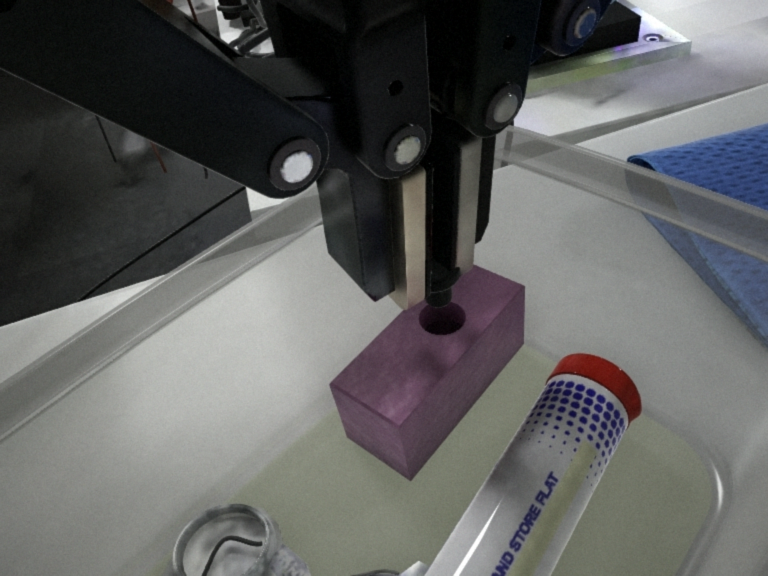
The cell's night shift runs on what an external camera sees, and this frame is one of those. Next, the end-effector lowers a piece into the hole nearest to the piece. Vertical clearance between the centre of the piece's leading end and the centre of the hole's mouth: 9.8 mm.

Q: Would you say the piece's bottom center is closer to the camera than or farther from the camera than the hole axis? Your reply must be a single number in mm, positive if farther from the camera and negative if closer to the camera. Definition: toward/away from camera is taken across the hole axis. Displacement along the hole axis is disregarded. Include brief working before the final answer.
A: Bottom at (438, 299), hole at (442, 317)
Gap along the axis ≈ 9.8 mm
Pushed straight in, it lands at (442, 328)
Its miss has a component of 11.3 px closer to the camera
Scale that way ≈ 3.18 px/mm
Offset = 11.3 / 3.18 = 3.6 mm
Answer: -3.6

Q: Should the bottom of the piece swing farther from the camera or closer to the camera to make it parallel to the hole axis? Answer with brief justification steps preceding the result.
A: Bottom at (438, 299)
10 mm back along its center line: (434, 267)
If it were straight, that would be at (435, 265)
The difference has a component of 1.8 px closer to the camera
At about 3.24 px/mm, that's 1.8 / 3.24 = 0.6 mm
Its rear end leans asin(0.6 / 10) = 3° that way, so its bottom points farther from the camera
Answer: closer
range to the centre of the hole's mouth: 14.6 cm
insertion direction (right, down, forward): [0.14, 0.71, 0.69]
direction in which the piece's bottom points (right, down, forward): [0.16, 0.67, 0.73]
